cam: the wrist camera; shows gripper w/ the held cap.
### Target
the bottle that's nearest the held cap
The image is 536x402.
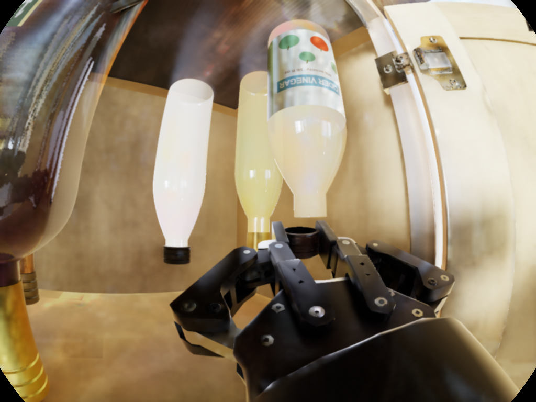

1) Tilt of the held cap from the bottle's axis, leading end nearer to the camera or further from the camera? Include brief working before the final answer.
If it were straight, the held cap would be seen about 90° from end-on
It's seen about 102° from end-on
Its back end leans 102 - 90 = 12° further from the camera, so its leading end points nearer to the camera
Final answer: Nearer
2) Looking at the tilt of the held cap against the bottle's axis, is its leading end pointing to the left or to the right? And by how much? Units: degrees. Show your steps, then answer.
Leading end at [300, 230]
10 mm back along its center line: [299, 242]
If it were straight, that would be at [300, 243]
The difference has a component of 0.3 px to the left
At about 1.33 px/mm, that's 0.3 / 1.33 = 0.2 mm
Its back end leans asin(0.2 / 10) = 1° that way, so its leading end points to the right
Final answer: Right, 1°
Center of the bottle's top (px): [310, 216]
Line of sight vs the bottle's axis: 87°
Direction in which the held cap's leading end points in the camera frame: [-0.01, -1.00, -0.08]
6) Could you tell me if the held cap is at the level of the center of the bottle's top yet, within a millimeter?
No
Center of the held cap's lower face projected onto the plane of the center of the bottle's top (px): [300, 216]
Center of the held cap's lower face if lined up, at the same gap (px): [310, 229]
